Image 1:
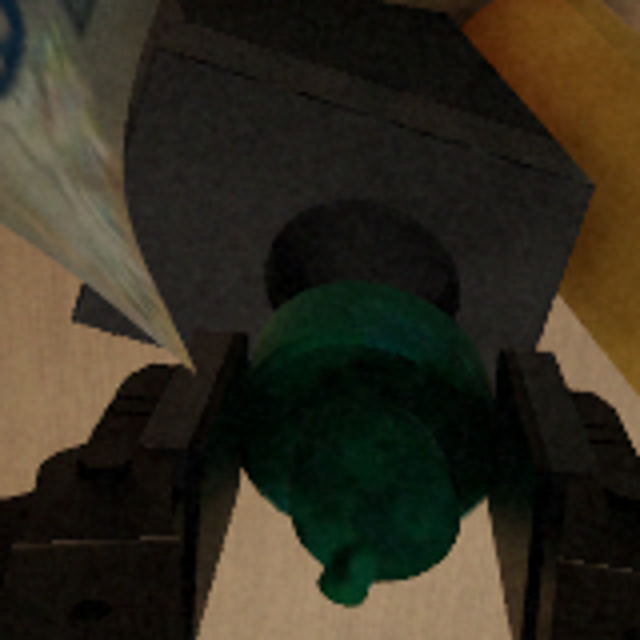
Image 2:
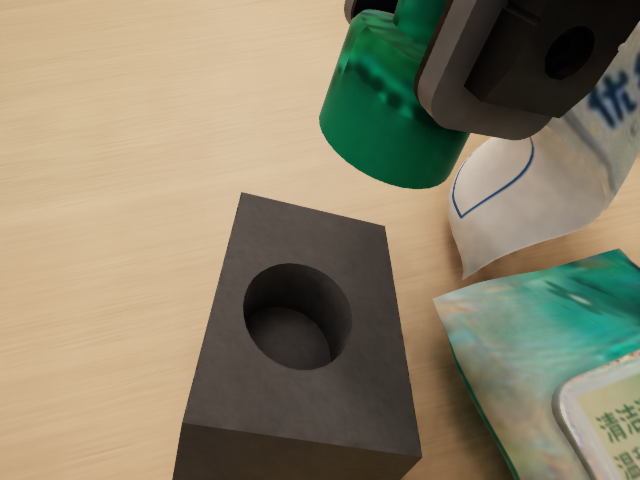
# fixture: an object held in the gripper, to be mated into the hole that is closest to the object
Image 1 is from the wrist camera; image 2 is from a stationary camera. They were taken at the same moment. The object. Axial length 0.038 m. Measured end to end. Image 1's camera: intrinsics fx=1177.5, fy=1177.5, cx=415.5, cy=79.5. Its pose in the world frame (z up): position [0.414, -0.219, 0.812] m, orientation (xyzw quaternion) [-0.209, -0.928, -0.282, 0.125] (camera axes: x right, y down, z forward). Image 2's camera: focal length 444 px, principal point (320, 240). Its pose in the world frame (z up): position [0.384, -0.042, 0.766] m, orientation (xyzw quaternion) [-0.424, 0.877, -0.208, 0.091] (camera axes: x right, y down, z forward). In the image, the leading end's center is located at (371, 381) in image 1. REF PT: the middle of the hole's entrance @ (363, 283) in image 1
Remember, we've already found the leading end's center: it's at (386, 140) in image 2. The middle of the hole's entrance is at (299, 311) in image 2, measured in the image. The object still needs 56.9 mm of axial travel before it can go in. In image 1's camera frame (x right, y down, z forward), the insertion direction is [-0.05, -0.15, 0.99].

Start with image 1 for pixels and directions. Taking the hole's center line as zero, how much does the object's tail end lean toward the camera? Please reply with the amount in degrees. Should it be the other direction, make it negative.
0
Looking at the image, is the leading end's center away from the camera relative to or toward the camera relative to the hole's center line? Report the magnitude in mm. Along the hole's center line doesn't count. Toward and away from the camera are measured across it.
4 mm toward
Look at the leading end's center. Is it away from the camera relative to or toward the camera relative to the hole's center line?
Toward
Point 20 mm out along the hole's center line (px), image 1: (364, 319)
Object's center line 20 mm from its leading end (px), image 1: (372, 445)
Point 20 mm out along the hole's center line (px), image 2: (318, 261)
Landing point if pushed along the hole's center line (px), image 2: (313, 311)
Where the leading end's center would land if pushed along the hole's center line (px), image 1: (367, 262)
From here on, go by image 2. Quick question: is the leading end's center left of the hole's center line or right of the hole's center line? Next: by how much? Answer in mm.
4 mm right
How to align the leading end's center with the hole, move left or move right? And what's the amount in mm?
4 mm left
